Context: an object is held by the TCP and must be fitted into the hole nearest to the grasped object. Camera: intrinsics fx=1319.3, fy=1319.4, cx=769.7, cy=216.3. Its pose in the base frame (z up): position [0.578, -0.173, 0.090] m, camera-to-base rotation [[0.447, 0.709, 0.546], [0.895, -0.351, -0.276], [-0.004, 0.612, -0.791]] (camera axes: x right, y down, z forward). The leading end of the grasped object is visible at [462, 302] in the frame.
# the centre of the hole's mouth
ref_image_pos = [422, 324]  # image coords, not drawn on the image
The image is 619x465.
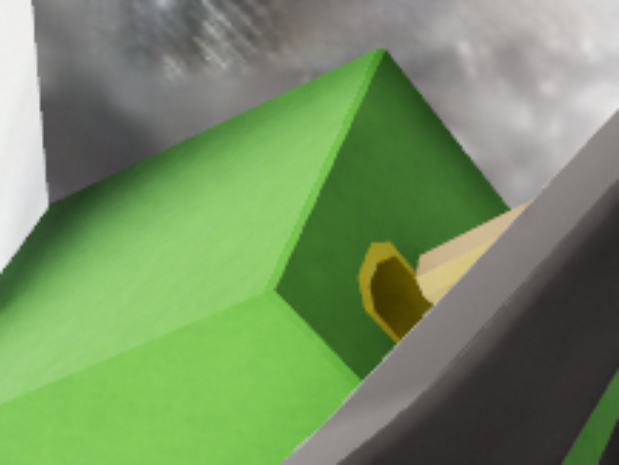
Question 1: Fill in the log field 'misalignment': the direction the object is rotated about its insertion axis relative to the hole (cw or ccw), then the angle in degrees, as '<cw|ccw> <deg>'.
ccw 9
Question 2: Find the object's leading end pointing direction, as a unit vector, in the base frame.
[0.09, -1.00, -0.04]
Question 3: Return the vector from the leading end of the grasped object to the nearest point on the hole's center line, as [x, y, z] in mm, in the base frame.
[0.2, 0.0, 0.5]
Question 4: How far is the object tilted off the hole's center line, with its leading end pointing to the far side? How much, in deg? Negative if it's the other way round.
5
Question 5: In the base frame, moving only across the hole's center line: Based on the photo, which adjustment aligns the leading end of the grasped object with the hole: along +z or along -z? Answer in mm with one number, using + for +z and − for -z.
0.5
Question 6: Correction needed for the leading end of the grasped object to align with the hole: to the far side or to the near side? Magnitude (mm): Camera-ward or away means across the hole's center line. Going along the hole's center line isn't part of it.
Near side, 0.3 mm
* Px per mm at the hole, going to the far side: 7.5
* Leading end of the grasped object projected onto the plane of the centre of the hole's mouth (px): [422, 318]
